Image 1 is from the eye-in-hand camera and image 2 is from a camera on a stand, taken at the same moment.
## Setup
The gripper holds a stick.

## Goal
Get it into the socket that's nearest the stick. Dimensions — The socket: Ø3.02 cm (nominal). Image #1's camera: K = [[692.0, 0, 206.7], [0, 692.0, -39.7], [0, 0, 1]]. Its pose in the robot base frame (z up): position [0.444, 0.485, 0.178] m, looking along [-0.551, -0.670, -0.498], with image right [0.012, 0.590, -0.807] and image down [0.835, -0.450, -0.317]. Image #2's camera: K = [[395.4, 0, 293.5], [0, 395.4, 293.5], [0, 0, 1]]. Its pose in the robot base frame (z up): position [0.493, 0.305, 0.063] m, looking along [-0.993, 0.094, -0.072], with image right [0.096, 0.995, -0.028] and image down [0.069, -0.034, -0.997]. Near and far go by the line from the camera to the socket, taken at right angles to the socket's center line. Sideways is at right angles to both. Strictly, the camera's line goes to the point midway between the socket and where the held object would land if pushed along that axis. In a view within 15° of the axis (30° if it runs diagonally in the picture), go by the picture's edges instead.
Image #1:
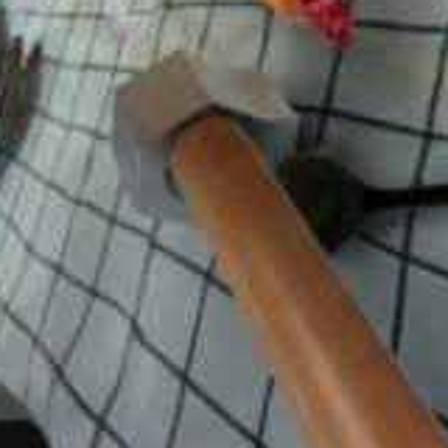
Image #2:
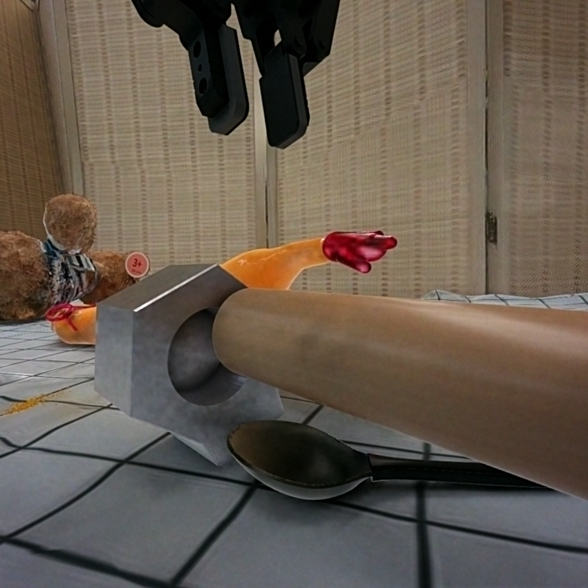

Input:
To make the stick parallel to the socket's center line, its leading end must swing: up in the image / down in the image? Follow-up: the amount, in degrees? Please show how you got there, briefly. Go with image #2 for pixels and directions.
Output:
Leading end at [248, 330]
50 mm back along its center line: [380, 358]
If it were straight, that would be at [380, 354]
The difference has a component of 4.0 px down in the image
At about 4.57 px/mm, that's 4.0 / 4.57 = 0.9 mm
Its tail end leans asin(0.9 / 50) = 1° that way, so its leading end points up in the image
=> Down, 1°
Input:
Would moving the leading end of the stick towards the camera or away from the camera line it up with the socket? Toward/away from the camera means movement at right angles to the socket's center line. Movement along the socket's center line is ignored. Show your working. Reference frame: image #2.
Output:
Image #2: leading end at [248, 330], socket at [214, 356]
Image #1: leading end at [207, 149], socket at [205, 168]
Let g be the gap along the axis, d the offset away from image #2's camera, and s the offset downward in image #2
s ≈ -10.0 mm
In image #2 it looks 7.6 mm out along the axis: 0.53 g + 0.84 d + 0.06 s = 7.6
In image #1 it looks -4.9 mm out along the axis: 0.72 g - 0.22 d + 0.65 s = -4.9
Solving: g = 4.4 mm, d = 7.0 mm
=> Towards
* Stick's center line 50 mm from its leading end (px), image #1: [274, 266]
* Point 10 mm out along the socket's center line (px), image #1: [216, 187]
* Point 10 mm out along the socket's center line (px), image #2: [232, 361]
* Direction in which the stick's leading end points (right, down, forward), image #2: [-0.66, -0.05, 0.75]
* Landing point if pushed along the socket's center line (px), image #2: [240, 329]
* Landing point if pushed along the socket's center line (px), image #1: [202, 141]
